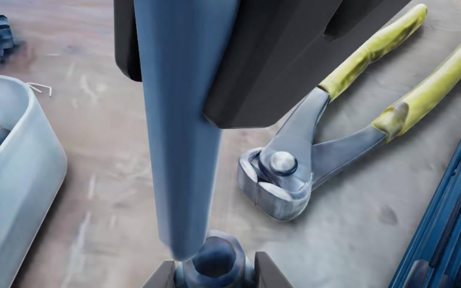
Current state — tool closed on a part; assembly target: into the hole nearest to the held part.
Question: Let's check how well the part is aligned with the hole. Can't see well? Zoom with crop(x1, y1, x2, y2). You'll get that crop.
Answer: crop(120, 118, 290, 288)
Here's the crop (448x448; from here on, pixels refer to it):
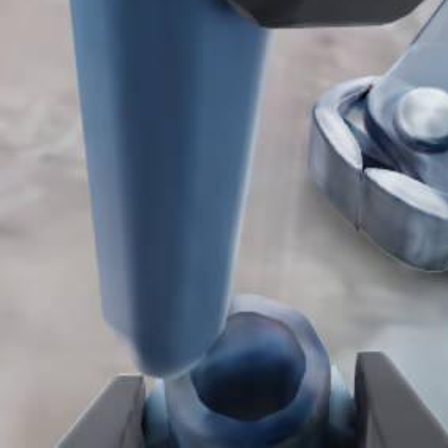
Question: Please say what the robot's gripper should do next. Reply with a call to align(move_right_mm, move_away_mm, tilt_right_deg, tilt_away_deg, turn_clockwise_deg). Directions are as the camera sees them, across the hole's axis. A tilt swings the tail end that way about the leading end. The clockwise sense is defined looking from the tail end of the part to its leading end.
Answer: align(7.0, -1.3, -4, 6, 0)
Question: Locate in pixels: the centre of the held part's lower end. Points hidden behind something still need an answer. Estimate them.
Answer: (165, 341)
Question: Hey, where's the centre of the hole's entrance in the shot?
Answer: (247, 365)
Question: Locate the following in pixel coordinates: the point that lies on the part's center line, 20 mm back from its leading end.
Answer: (168, 237)
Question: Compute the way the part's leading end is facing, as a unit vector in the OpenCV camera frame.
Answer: [-0.10, 0.58, 0.81]
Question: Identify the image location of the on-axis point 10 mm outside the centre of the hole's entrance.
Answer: (246, 311)
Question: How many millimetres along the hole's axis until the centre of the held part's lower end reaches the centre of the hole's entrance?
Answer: 3.6 mm
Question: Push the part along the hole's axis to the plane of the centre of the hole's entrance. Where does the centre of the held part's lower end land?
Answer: (168, 360)
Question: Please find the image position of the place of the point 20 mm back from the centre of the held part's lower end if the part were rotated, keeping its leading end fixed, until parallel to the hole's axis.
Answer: (147, 215)
